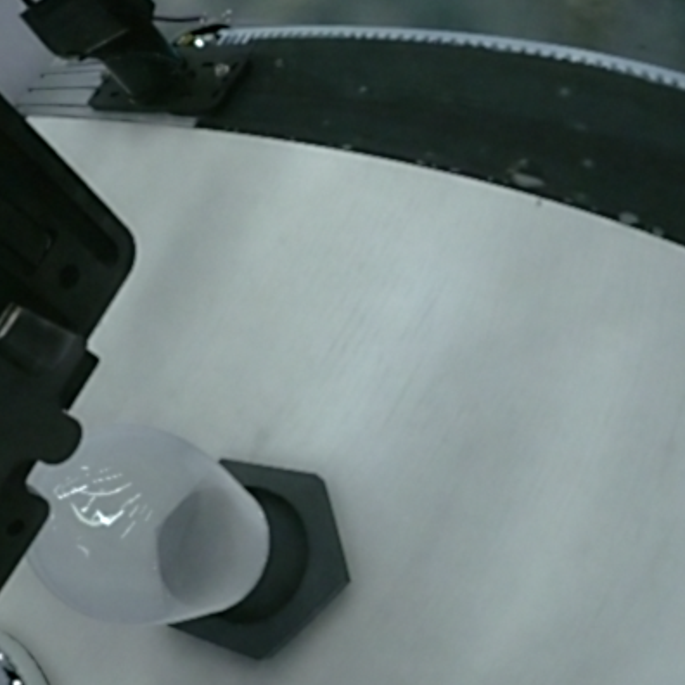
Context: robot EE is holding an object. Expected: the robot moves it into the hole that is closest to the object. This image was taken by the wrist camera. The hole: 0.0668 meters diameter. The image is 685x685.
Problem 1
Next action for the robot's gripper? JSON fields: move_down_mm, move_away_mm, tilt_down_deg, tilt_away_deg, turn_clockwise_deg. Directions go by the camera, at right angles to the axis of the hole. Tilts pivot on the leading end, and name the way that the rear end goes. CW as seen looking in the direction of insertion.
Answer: {"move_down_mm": -0.1, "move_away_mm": -13.6, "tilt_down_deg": 0, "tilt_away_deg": -3, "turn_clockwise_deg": 0}
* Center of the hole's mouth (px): [240, 554]
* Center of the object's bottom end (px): [208, 546]
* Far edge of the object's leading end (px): [156, 533]
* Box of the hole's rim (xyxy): [178, 485, 308, 625]
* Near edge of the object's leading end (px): [266, 561]
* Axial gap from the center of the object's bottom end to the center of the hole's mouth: 7 mm
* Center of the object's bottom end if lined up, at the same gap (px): [233, 553]
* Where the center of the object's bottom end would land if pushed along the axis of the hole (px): [214, 548]
